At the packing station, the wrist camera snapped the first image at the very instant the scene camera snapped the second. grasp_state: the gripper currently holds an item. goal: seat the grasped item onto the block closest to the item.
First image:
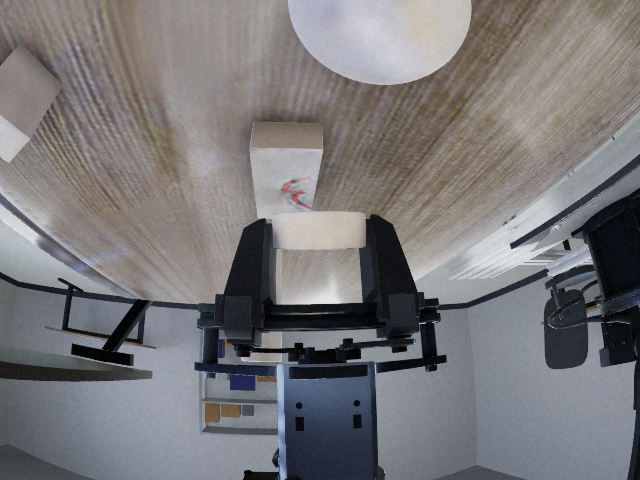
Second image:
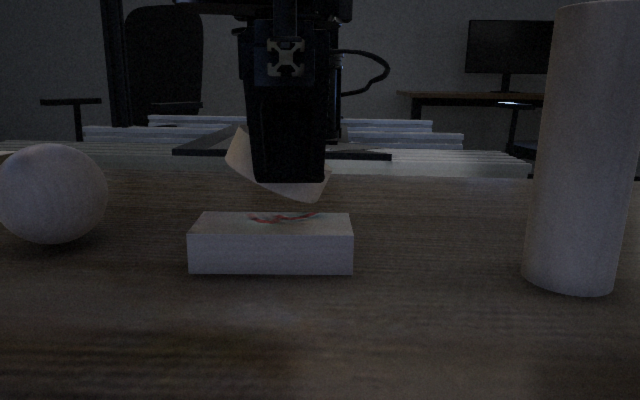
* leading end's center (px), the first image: (318, 213)
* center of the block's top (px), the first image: (284, 190)
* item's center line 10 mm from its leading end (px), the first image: (319, 236)
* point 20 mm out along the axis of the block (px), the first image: (283, 228)
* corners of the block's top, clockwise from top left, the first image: (248, 147), (323, 150), (309, 220), (257, 219)
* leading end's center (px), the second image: (271, 179)
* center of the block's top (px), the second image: (273, 222)
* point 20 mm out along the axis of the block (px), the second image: (272, 170)
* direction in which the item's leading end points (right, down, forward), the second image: [-0.44, 0.88, 0.18]
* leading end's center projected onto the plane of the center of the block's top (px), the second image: (271, 211)
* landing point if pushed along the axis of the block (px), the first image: (318, 189)
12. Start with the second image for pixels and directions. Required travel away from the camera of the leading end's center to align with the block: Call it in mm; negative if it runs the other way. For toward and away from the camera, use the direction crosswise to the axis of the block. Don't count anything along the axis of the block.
-15.7
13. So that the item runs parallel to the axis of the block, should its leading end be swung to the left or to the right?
right
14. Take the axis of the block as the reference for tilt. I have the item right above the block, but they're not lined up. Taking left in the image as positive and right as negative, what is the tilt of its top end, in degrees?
-25°
